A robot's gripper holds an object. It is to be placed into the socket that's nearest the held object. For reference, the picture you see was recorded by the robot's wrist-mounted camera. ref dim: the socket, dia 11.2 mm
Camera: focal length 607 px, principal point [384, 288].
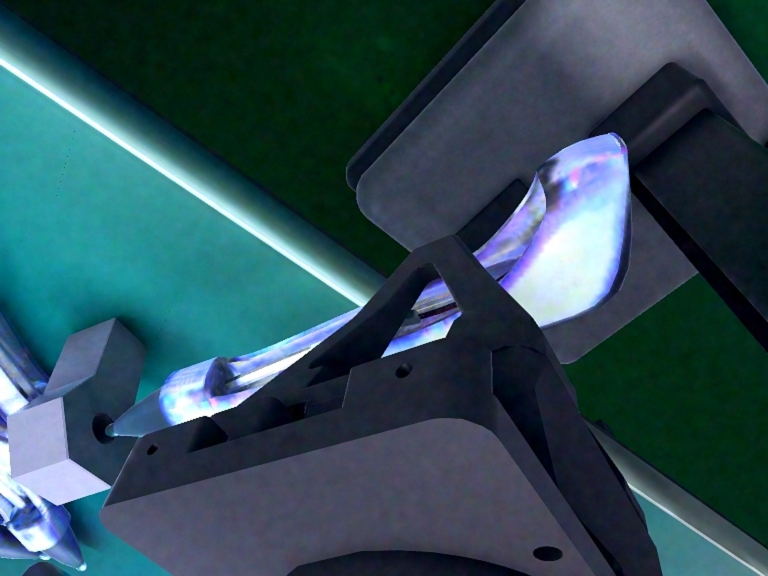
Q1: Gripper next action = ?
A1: Swing the object's tail end 8 deg away from the camera, pivoting on its leading end. Shift the object 2 mm up in the image. Then guide it straight in.
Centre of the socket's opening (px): [104, 428]
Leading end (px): [108, 431]
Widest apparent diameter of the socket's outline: 33 px
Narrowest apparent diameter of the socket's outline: 23 px
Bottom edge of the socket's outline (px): [109, 444]
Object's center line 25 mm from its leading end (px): [162, 410]
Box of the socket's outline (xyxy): [92, 412, 115, 444]
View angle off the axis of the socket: 52 deg

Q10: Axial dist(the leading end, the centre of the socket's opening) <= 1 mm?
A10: Yes
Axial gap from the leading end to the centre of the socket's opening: 1 mm
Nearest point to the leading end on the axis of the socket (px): [106, 427]
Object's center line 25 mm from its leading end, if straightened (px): [169, 410]
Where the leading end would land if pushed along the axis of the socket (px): [105, 432]
